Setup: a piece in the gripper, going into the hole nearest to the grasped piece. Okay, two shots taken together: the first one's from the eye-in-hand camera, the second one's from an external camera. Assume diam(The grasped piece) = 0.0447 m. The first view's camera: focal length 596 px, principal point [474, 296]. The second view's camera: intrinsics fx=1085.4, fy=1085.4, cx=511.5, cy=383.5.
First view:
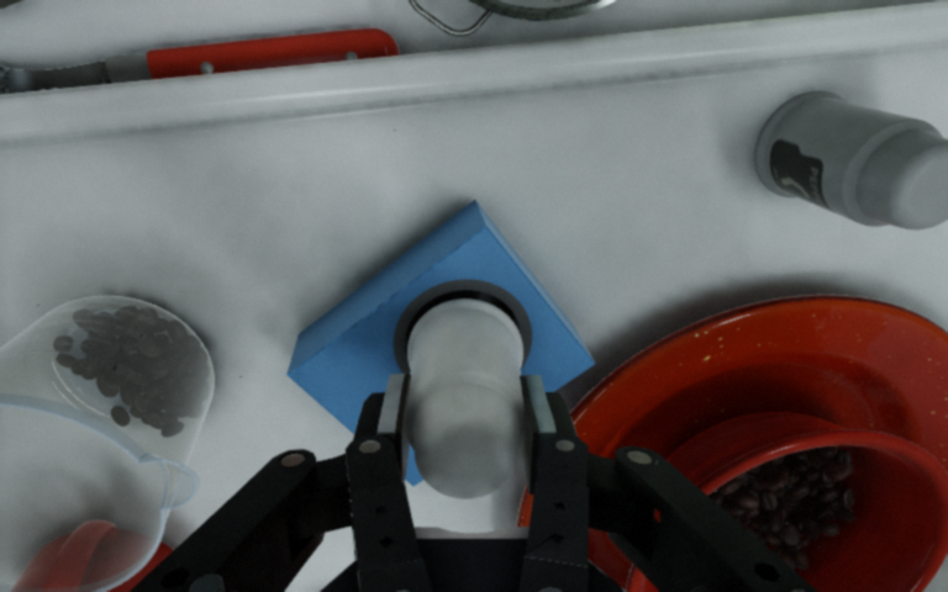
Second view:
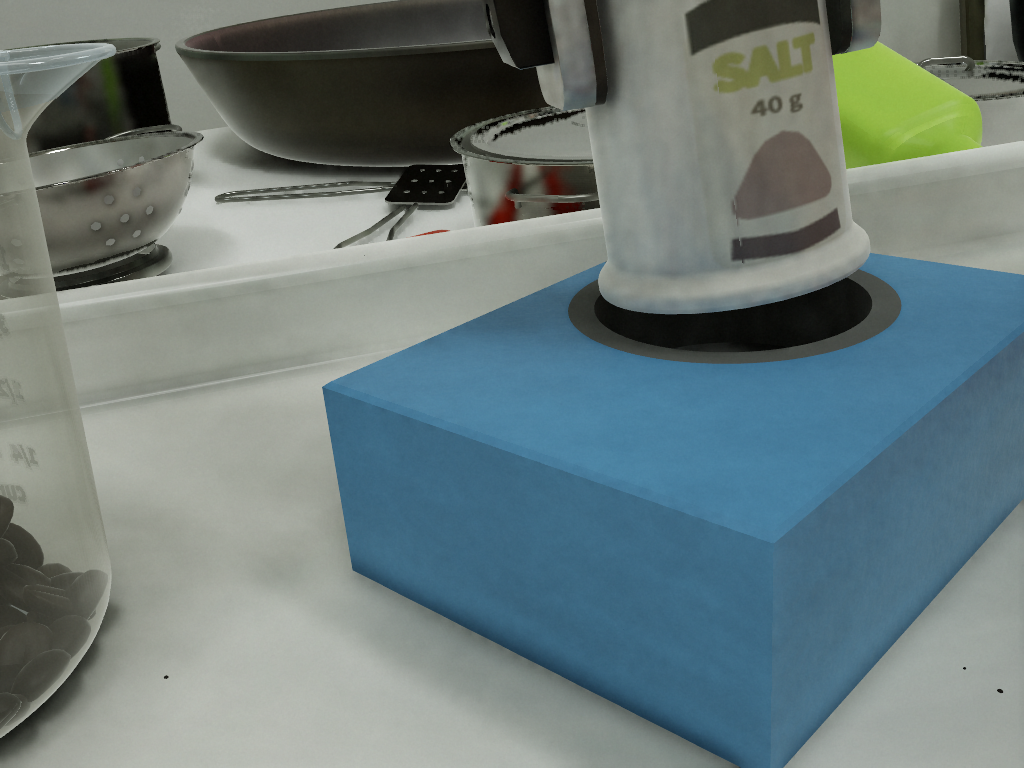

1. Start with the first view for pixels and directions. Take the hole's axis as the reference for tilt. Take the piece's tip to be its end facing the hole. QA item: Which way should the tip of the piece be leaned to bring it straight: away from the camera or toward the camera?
The tip should be leaned 6° toward the camera.
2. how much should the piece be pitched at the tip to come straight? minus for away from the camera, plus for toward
+6°
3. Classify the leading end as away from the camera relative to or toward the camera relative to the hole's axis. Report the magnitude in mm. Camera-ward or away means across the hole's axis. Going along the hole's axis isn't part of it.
away, 1 mm
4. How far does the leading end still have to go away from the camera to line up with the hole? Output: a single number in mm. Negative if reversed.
-1
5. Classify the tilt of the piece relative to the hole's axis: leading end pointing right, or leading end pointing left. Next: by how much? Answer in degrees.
right, 5°
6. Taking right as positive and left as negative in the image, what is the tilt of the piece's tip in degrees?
5°
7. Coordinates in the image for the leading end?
[465, 351]
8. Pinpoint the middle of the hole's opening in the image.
[463, 343]
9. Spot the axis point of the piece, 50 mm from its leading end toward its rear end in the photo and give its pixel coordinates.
[466, 421]
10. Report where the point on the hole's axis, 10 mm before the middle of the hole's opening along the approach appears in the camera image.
[466, 356]
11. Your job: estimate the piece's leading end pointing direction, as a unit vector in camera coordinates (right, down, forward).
[-0.02, -0.35, 0.94]
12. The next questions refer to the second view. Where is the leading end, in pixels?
[731, 272]
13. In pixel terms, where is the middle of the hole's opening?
[729, 301]
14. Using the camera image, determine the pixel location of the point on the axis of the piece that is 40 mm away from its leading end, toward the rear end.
[697, 27]
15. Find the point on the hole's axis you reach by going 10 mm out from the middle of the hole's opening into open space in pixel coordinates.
[729, 244]
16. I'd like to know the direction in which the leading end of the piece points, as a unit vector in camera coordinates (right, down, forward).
[0.20, 0.92, 0.33]
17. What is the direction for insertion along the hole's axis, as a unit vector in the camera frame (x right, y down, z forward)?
[0.08, 0.91, 0.40]
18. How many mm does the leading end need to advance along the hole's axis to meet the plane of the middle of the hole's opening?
5 mm
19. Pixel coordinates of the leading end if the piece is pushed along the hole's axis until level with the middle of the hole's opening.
[731, 302]
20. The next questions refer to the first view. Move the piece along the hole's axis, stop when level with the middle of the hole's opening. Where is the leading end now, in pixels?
[463, 344]
